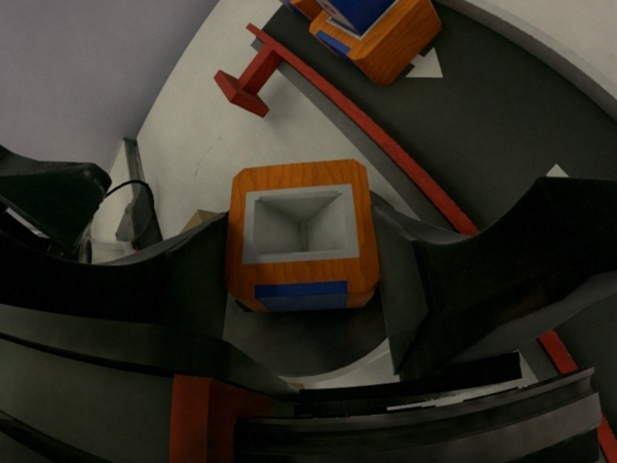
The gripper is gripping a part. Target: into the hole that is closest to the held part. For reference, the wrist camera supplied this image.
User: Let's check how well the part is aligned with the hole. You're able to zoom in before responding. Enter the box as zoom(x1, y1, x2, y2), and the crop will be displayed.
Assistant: zoom(210, 130, 450, 370)
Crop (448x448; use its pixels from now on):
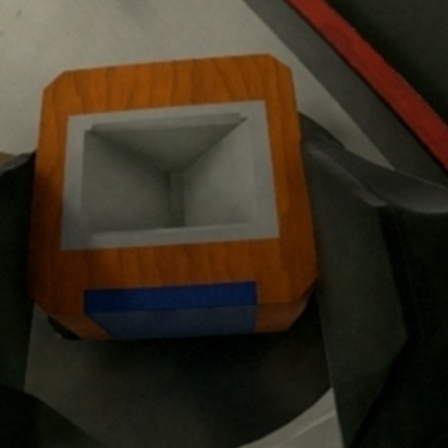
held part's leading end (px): (180, 224)
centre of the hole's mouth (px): (165, 240)
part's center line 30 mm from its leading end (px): (167, 176)
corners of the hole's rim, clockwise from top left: (82, 159), (274, 151), (274, 343), (43, 337)
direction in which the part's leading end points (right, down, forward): [0.09, 0.41, 0.91]
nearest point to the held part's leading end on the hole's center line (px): (158, 220)
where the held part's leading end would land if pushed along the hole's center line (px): (186, 244)
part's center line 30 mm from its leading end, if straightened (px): (159, 154)
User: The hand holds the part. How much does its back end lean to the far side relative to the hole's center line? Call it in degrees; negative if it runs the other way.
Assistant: -12
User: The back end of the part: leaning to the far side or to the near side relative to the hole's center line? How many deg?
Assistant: near side, 12 deg
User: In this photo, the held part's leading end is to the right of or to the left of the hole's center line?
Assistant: right
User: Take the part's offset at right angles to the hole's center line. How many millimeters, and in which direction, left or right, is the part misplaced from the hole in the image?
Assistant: 5.5 mm, right
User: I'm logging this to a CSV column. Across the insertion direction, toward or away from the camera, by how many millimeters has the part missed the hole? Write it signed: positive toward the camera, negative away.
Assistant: 3.6
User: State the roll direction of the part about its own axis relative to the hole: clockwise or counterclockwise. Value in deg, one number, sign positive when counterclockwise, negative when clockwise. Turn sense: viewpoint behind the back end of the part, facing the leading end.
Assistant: 5
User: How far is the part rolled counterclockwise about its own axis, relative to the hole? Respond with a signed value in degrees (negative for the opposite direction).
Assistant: 5
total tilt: 12 deg
